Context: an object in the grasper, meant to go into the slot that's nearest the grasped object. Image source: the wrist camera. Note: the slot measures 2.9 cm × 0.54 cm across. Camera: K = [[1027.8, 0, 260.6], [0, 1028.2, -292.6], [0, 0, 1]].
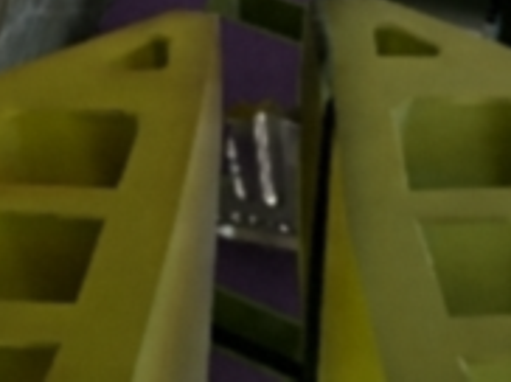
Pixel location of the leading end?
(277, 243)
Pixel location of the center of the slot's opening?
(213, 315)
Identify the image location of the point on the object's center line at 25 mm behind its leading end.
(273, 188)
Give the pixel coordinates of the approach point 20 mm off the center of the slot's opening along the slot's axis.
(204, 268)
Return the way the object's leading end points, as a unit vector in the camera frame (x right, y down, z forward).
[0.03, 0.64, 0.77]
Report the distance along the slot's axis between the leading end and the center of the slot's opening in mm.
Hard to tell from nearly end-on: about 0 to 13 mm. A look from the side would settle it.
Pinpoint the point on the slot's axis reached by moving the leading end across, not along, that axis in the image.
(213, 312)
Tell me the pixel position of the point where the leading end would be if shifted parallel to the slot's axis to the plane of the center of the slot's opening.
(277, 246)
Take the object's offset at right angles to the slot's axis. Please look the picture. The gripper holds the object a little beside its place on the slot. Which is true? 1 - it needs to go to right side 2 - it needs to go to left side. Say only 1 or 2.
2
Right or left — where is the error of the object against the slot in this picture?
Right
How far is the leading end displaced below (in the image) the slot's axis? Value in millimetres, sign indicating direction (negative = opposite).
-8
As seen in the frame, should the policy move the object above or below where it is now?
Below
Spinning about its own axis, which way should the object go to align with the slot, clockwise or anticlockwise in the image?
It should go clockwise.
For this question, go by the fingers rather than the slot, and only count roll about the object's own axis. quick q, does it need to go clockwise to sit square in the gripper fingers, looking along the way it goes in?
no
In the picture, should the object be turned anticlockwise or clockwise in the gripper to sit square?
anticlockwise
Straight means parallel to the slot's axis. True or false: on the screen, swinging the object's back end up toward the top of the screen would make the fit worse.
False
